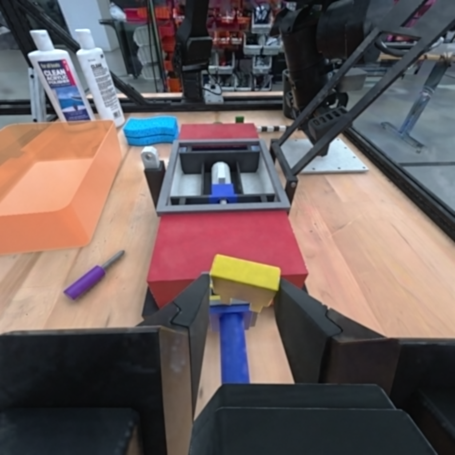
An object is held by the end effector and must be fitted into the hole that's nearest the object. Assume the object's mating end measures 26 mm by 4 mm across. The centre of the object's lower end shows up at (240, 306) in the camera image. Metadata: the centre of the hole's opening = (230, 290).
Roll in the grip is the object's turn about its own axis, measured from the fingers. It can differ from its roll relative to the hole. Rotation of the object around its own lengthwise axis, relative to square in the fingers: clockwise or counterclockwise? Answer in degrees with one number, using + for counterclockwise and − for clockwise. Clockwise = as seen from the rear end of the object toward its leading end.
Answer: -13
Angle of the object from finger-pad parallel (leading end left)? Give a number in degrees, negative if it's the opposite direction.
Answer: -1
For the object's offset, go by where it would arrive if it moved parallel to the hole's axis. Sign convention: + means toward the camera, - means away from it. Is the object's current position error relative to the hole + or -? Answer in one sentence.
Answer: The error is +.
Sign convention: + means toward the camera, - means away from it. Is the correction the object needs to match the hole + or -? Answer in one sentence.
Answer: The correction is -.
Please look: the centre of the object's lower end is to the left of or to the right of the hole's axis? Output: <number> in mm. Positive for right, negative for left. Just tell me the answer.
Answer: 7.8
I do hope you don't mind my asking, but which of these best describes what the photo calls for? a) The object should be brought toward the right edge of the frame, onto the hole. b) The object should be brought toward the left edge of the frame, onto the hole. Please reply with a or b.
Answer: b
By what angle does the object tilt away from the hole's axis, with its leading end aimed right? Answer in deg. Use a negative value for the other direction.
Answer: 0
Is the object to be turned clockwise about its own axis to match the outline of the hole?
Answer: No
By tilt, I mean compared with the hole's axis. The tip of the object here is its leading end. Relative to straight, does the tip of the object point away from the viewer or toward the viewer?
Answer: away
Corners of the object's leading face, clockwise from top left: (223, 299), (258, 308), (258, 312), (222, 303)
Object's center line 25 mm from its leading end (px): (241, 295)
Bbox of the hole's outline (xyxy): [210, 285, 250, 296]
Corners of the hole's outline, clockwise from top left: (210, 287), (249, 285), (250, 293), (210, 296)
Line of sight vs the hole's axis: 28°
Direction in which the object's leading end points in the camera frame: [0.01, 0.55, 0.83]
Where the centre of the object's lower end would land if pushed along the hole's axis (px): (240, 307)
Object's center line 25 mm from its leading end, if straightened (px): (242, 287)
